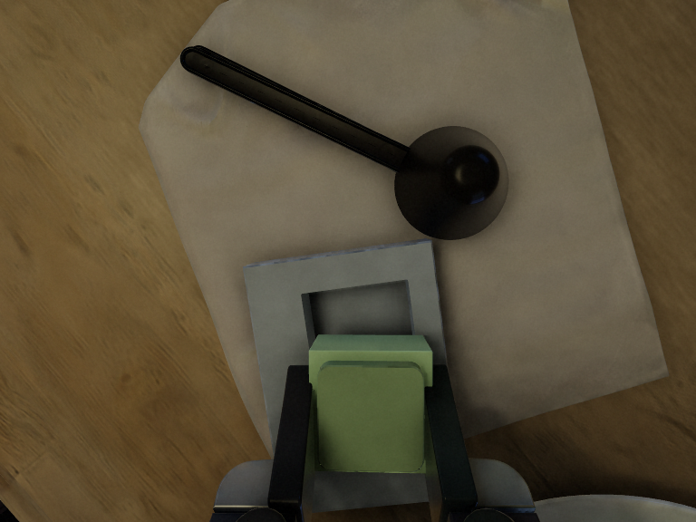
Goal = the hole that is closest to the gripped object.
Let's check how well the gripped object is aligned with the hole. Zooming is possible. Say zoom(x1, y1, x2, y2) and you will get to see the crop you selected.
zoom(240, 150, 570, 480)
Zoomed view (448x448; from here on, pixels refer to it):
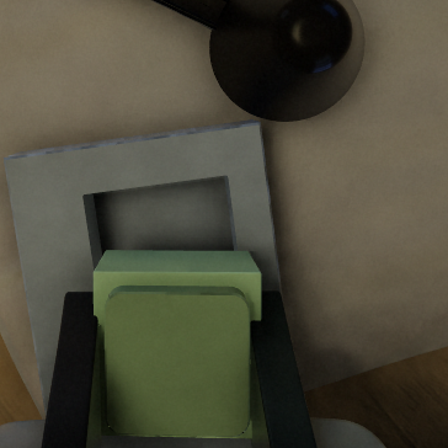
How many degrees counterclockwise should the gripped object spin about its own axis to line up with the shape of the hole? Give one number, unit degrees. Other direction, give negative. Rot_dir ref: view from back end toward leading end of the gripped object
+8
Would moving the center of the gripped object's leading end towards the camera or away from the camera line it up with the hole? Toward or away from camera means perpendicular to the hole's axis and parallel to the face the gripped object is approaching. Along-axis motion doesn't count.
Towards
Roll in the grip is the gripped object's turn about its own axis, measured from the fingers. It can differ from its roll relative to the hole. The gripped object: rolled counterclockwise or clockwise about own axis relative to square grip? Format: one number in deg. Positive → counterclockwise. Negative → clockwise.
-1
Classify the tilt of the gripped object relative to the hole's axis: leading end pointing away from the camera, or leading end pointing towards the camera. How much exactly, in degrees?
Away, 3 deg
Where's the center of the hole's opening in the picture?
(164, 256)
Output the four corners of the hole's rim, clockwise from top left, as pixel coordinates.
(82, 194), (227, 175), (246, 318), (103, 335)
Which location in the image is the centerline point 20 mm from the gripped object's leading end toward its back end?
(176, 356)
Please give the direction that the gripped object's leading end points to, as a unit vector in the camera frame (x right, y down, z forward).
[0.05, -0.03, 1.00]
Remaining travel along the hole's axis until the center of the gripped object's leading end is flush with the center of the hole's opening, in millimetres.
4.4 mm
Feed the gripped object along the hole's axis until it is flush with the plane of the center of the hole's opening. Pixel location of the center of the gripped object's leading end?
(176, 314)
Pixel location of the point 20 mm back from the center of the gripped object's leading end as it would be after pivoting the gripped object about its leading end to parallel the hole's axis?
(176, 362)
